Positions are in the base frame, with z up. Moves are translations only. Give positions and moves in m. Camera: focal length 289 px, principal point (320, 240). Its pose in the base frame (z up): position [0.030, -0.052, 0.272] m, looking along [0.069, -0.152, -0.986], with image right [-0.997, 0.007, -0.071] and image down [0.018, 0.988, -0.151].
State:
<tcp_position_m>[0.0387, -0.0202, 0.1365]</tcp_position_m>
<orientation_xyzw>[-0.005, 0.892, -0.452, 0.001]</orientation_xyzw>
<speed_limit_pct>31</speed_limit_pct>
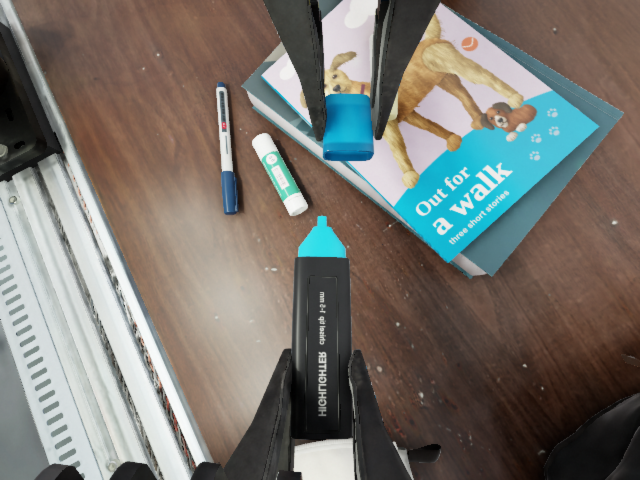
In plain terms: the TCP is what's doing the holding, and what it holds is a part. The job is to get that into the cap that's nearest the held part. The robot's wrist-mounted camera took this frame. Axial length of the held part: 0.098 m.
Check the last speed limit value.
31%
